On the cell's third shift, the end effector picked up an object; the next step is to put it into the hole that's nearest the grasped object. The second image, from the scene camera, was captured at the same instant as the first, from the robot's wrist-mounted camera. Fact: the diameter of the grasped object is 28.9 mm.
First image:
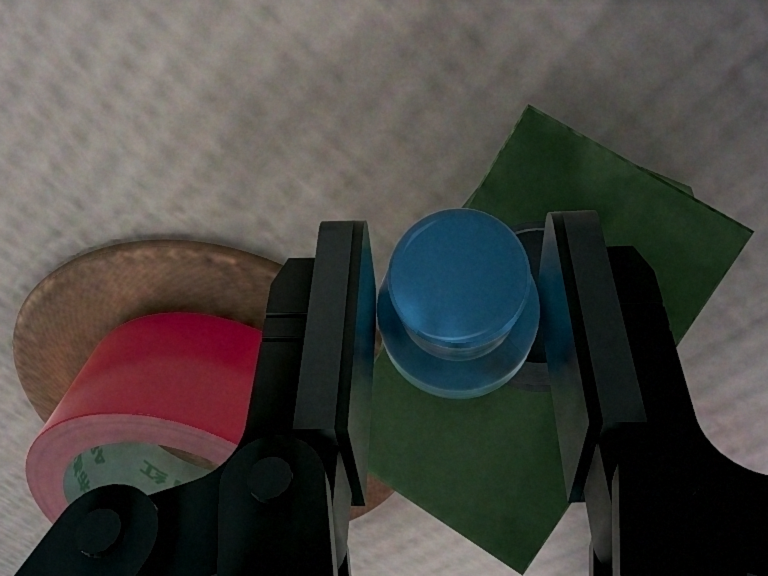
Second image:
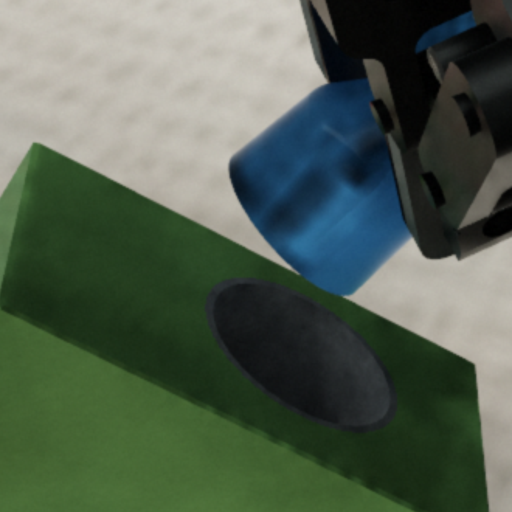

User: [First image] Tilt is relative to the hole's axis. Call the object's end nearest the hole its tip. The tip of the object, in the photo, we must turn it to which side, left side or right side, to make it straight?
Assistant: right
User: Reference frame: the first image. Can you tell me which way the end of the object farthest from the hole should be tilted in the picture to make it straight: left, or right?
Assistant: Left
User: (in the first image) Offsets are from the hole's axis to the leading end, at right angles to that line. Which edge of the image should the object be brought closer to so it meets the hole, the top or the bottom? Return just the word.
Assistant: top
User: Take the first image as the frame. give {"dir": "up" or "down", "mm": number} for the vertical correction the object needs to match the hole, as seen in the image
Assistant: {"dir": "up", "mm": 2}
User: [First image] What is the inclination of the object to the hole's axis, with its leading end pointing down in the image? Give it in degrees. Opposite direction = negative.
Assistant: 14
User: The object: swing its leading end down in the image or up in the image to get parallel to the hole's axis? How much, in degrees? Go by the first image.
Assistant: 14° up
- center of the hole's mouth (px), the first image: (539, 307)
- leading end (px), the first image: (457, 322)
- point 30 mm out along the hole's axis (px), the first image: (539, 323)
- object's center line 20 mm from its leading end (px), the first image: (457, 306)
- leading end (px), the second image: (292, 224)
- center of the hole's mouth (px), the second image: (302, 353)
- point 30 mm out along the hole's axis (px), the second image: (403, 209)
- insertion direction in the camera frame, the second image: [-0.49, 0.75, 0.44]
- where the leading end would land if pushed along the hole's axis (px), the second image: (251, 285)
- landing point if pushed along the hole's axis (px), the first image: (463, 315)
